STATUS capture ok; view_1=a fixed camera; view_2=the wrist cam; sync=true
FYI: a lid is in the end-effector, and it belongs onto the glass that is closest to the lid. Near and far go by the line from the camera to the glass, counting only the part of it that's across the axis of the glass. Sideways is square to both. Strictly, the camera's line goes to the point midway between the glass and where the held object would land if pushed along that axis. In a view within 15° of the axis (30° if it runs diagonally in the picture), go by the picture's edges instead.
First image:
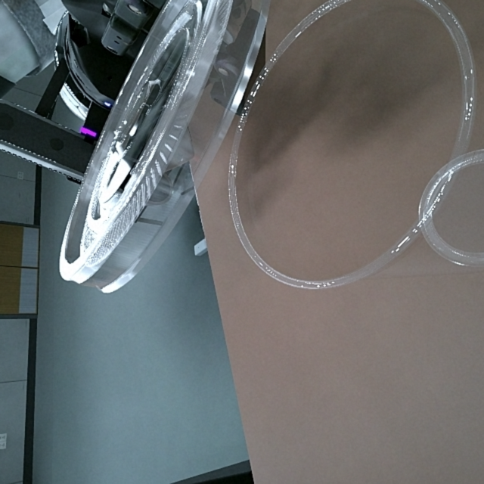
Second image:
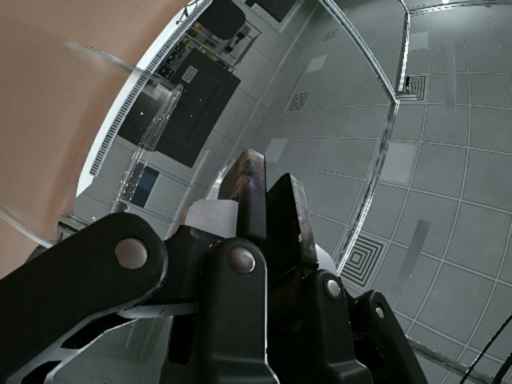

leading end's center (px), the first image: (162, 131)
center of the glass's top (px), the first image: (311, 140)
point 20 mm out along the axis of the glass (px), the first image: (266, 122)
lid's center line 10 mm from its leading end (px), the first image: (131, 114)
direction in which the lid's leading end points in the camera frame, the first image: [0.79, 0.35, 0.50]
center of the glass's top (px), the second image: (131, 177)
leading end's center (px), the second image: (195, 246)
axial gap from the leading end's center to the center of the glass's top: 44.3 mm
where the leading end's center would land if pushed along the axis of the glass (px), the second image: (116, 216)
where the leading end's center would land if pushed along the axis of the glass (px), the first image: (271, 166)
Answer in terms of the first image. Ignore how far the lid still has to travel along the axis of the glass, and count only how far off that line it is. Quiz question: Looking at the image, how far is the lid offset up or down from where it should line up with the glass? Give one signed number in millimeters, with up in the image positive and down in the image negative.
-12.9 mm
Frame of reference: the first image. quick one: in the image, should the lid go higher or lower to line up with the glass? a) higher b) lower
a
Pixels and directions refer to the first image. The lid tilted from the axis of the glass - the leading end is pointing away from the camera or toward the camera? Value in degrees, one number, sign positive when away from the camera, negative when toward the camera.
-9.8
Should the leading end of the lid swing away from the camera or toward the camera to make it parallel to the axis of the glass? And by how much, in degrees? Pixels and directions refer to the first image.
9.8 degrees away
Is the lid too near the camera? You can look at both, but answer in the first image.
No
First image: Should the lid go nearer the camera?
Yes
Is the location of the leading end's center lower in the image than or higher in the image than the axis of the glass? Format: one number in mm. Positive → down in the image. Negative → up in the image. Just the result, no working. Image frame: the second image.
20.0
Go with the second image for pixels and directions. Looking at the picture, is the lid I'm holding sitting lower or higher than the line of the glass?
lower
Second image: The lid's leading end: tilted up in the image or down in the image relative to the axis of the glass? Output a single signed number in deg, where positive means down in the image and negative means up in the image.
0.4
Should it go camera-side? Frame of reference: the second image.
No.
